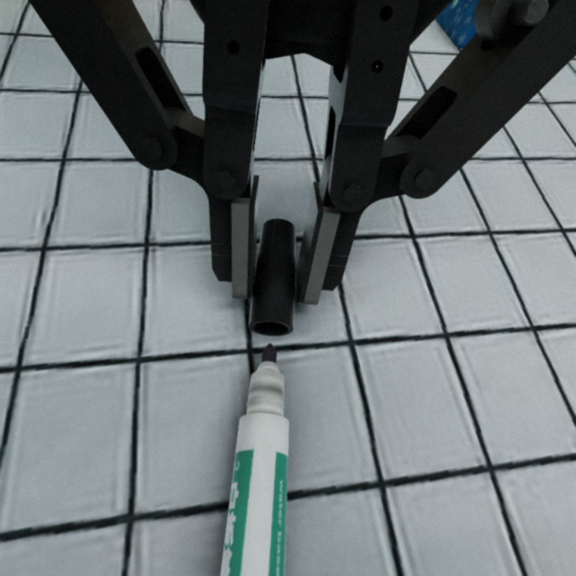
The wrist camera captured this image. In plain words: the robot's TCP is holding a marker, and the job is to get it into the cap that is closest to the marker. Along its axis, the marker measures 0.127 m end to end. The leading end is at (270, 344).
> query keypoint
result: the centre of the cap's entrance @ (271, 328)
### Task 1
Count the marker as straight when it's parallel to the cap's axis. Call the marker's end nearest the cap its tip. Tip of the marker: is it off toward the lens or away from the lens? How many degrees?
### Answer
Away from the lens, 10°
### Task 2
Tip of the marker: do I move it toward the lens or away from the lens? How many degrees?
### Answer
Toward the lens, 10°
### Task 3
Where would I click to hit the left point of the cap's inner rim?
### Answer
(253, 327)
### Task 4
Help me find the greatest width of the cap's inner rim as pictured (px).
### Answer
35 px
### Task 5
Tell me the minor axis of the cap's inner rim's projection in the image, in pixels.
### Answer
13 px
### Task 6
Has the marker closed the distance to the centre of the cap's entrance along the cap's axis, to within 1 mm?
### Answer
No
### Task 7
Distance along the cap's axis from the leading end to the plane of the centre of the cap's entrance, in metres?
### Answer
0.006 m
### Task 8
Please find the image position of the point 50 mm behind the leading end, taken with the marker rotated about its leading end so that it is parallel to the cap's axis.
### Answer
(256, 515)
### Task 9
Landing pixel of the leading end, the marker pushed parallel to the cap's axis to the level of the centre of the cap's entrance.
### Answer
(271, 329)
